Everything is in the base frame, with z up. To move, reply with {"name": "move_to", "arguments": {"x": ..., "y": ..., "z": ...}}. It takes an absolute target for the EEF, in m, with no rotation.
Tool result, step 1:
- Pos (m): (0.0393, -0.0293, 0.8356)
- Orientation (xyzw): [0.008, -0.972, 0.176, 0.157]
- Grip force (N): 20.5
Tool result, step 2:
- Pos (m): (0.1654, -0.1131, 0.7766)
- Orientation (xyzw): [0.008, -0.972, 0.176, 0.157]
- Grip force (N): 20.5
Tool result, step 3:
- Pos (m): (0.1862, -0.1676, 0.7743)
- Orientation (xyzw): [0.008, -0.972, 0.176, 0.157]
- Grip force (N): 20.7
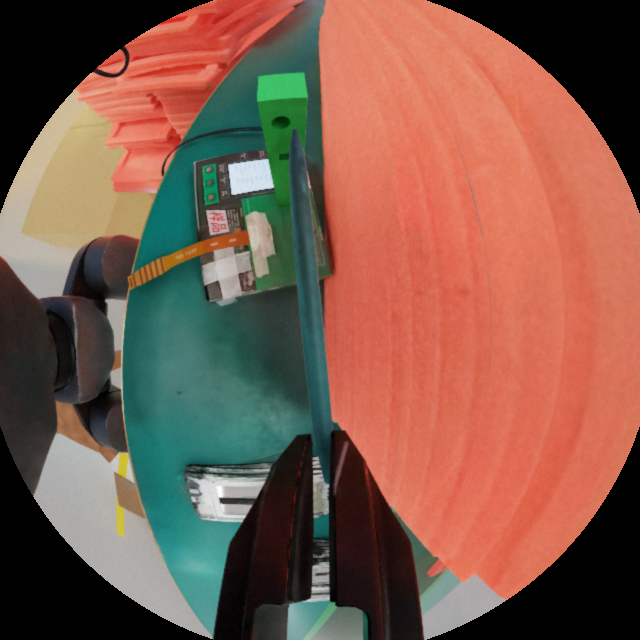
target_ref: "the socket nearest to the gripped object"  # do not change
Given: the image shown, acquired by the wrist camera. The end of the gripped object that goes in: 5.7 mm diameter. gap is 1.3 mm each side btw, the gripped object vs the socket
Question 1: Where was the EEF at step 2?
(0.1654, -0.1131, 0.7766)
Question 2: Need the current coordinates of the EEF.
(0.1862, -0.1676, 0.7743)
